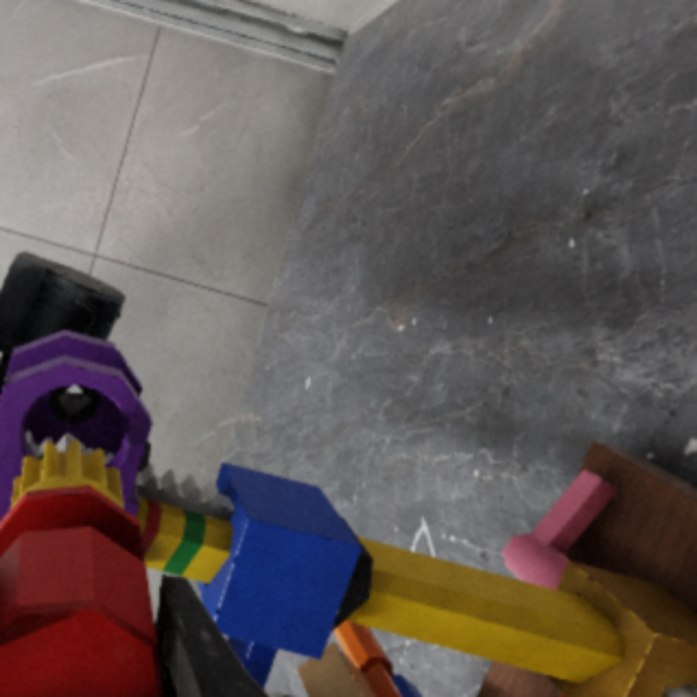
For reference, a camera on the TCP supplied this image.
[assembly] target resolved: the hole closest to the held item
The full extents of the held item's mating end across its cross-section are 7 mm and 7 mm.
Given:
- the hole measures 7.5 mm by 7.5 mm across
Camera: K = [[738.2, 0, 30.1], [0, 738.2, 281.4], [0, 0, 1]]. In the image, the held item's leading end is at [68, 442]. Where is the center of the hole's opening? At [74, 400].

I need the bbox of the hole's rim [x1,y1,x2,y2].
[56, 383, 92, 417]

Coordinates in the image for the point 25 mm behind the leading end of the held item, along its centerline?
[68, 492]

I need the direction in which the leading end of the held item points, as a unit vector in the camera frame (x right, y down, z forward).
[0.05, -0.28, 0.96]

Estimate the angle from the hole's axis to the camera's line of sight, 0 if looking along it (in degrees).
19.7

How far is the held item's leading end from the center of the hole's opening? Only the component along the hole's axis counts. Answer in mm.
22 mm

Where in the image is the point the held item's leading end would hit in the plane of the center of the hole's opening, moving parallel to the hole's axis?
[68, 414]

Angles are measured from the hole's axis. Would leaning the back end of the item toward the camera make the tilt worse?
No

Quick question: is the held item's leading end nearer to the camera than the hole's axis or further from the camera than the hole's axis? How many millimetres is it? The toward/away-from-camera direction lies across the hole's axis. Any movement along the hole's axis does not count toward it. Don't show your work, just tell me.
4 mm further

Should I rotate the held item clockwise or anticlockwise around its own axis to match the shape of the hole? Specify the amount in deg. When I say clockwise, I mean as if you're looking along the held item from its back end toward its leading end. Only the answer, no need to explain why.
8.2° clockwise

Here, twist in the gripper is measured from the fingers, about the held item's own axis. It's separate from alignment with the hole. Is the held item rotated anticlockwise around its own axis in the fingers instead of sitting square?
No
